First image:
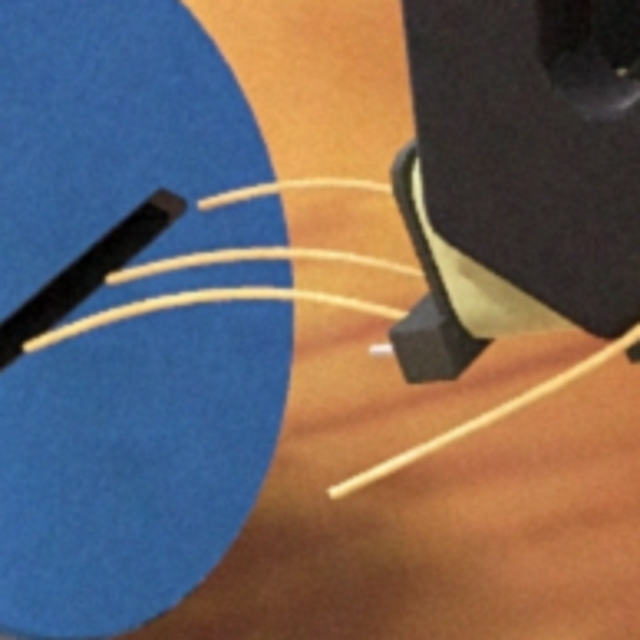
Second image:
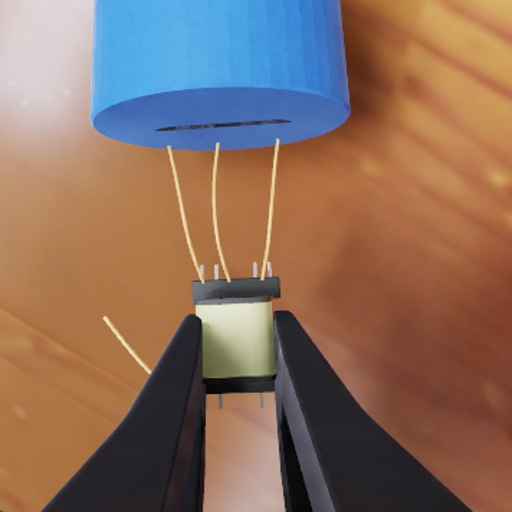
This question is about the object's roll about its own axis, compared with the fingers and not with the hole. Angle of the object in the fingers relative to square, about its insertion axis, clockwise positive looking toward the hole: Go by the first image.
-6°
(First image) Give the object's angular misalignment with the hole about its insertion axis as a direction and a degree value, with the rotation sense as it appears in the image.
clockwise 2 deg
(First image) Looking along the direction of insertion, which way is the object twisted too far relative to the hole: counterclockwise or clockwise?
clockwise
